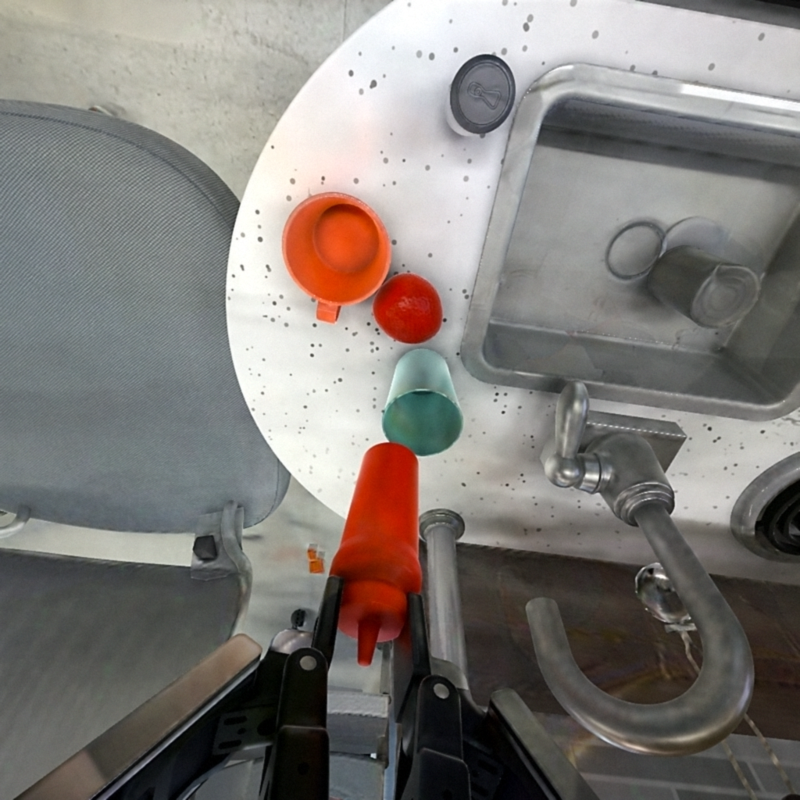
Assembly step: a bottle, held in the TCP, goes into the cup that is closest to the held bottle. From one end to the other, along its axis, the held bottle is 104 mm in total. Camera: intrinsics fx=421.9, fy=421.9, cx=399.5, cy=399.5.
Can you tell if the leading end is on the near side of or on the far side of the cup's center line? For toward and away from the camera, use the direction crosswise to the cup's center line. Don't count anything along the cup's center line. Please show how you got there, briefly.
Leading end at (390, 463), cup at (422, 424)
Gap along the axis ≈ 26.3 mm
Pushed straight in, it lands at (393, 435)
Its miss has a component of 11.8 px to the far side
Scale that way ≈ 1.37 px/mm
Offset = 11.8 / 1.37 = 8.6 mm
=> Far side

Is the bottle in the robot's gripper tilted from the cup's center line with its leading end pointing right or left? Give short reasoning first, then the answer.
Leading end at (390, 463)
50 mm back along its center line: (380, 536)
If it were straight, that would be at (384, 535)
The difference has a component of 3.4 px left
At about 2.23 px/mm, that's 3.4 / 2.23 = 1.5 mm
Its rear end leans asin(1.5 / 50) = 2° that way, so its leading end points right
=> Right

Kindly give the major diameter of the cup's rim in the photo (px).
77

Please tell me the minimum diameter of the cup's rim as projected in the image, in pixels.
64

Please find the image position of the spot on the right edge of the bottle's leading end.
(418, 465)

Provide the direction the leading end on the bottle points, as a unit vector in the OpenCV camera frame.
[0.07, -0.53, 0.85]

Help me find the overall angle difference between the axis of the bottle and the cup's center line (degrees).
2
